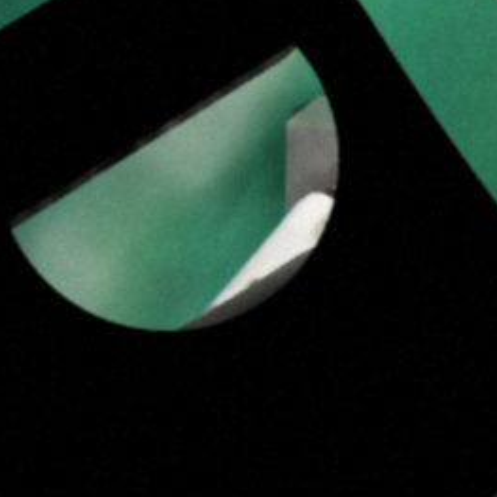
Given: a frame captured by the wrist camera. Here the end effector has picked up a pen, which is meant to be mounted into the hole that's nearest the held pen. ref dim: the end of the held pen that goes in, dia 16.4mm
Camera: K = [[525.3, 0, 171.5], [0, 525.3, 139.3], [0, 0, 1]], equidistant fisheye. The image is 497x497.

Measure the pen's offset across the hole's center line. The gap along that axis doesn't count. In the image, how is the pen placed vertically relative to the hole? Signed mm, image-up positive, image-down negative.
-3.0 mm
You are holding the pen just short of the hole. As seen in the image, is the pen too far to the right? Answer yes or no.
No
